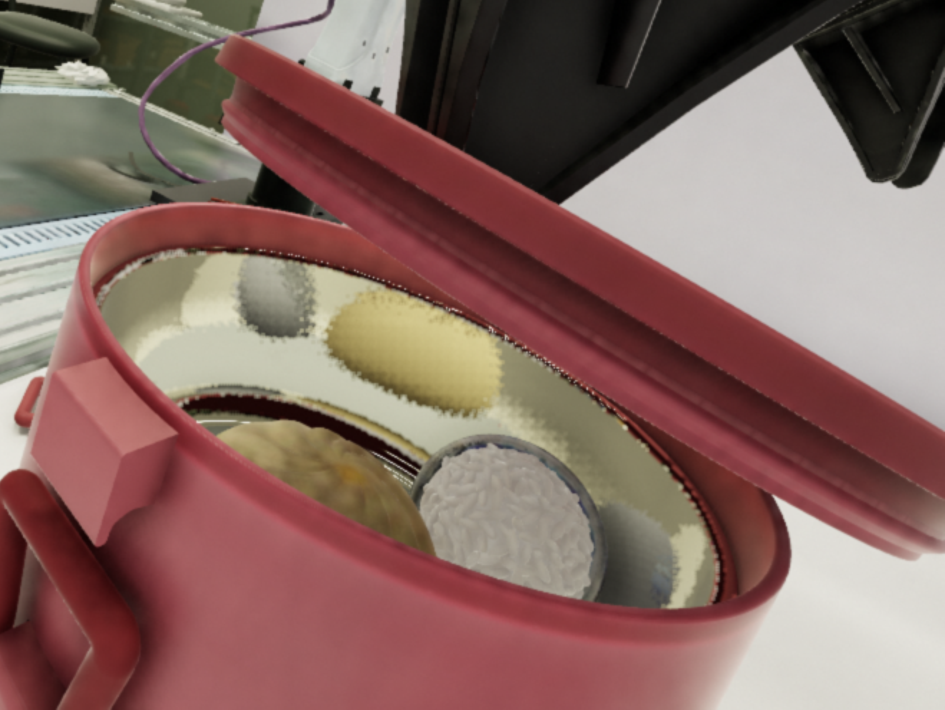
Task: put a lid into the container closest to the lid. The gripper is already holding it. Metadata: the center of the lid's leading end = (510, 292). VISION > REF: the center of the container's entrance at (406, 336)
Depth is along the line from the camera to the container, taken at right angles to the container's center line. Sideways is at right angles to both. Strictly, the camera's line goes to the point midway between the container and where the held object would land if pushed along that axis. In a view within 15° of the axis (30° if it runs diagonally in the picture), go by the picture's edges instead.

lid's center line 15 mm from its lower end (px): (553, 228)
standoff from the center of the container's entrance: 0.0196 m
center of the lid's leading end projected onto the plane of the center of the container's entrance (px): (474, 378)
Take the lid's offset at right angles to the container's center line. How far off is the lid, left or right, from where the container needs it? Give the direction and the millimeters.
15.4 mm right
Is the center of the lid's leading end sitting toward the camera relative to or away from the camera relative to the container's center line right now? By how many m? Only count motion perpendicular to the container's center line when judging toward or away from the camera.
toward, 0.0061 m
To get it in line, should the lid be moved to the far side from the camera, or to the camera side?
To the far side from the camera, 6.1 mm.
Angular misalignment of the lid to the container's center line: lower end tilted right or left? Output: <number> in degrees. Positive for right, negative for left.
-10
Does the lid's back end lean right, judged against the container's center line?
yes
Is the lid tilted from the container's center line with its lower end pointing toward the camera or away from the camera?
toward
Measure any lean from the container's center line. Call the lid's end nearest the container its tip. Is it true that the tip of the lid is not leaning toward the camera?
No
